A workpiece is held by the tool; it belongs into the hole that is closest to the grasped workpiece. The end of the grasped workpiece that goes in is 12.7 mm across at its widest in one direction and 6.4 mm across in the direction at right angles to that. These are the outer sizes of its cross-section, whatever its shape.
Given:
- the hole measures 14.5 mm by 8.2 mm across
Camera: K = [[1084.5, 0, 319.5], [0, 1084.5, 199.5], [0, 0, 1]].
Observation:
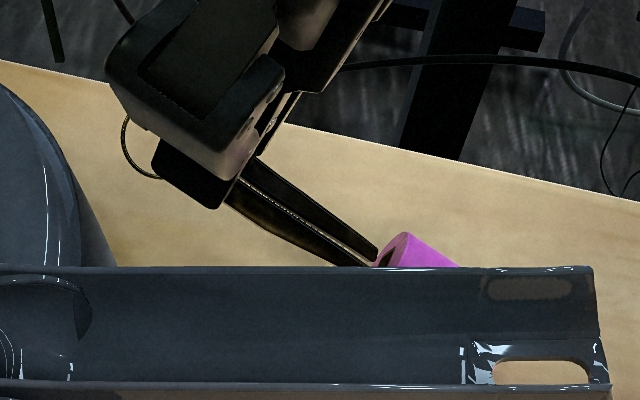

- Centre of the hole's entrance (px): [379, 273]
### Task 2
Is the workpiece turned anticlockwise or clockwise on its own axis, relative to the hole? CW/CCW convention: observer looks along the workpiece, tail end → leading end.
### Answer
Clockwise
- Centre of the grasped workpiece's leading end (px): [371, 267]
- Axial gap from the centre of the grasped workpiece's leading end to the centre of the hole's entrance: 2 mm
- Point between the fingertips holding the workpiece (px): [210, 156]
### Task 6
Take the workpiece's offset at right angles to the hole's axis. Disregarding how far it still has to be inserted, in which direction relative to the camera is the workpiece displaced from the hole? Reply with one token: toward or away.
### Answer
away
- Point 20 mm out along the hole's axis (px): [320, 235]
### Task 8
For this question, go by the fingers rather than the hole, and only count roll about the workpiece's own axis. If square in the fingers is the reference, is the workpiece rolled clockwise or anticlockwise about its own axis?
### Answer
Clockwise
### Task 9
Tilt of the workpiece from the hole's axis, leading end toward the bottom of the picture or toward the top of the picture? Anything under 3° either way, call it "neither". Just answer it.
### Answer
neither
